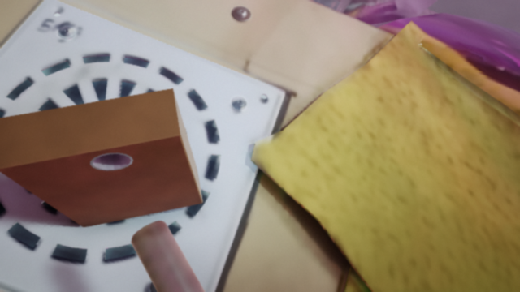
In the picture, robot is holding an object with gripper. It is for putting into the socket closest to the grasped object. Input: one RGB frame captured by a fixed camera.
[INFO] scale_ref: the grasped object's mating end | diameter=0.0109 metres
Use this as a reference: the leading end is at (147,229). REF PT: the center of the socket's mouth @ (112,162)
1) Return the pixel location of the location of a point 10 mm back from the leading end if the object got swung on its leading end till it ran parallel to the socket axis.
(150,263)

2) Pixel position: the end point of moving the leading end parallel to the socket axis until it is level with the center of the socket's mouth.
(138,150)

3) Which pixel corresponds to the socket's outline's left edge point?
(92,163)

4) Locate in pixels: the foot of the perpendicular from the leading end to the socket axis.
(118,240)

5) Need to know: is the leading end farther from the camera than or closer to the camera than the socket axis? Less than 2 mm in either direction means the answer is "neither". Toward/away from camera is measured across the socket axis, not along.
Closer

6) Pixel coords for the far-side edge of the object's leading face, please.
(147,235)

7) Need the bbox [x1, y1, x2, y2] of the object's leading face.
[129, 219, 164, 240]

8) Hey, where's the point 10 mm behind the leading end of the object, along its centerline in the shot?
(163,259)

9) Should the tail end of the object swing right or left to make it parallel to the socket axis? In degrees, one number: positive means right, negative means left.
-21.0

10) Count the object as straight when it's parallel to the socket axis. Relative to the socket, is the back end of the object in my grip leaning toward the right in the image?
Yes
